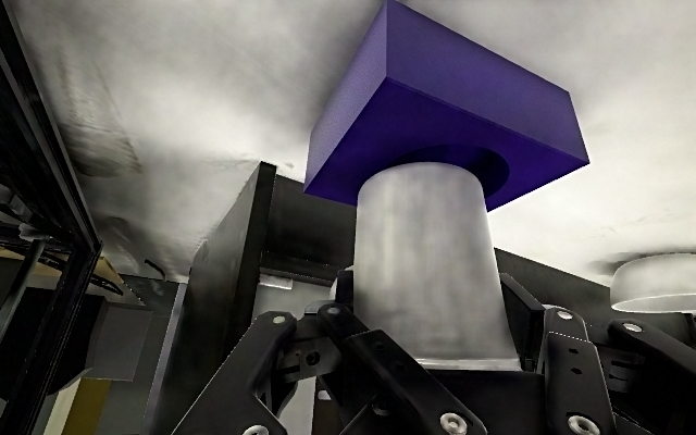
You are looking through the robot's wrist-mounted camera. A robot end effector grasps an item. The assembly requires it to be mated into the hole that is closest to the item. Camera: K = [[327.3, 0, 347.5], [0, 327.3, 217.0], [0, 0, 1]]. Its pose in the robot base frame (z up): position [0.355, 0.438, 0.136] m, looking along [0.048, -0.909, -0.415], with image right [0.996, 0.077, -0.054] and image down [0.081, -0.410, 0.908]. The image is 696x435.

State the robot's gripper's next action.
Tilt the item's rear end 2 deg closer to the camera, pivoting on its leading end. Move the item 12.2 mm right. Then guide it straight in.
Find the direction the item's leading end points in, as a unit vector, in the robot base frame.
[-0.03, 0.03, -1.00]
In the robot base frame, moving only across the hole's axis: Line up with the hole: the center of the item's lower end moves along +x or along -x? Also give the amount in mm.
11.6 mm +x
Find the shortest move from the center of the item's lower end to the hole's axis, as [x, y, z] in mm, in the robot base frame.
[11.6, 3.7, 0.0]
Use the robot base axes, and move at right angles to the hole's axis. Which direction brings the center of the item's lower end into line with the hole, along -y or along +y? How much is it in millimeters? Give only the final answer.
3.7 mm +y
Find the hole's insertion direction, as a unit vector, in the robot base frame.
[0.00, 0.00, -1.00]
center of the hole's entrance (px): (440,182)
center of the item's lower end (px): (417,190)
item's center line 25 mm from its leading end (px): (420,234)
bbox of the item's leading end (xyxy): [361, 159, 477, 212]
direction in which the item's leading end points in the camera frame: [0.03, -0.92, 0.38]
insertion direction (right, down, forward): [0.05, -0.91, 0.41]
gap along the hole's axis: 3.5 mm
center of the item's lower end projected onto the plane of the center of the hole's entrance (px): (417,184)
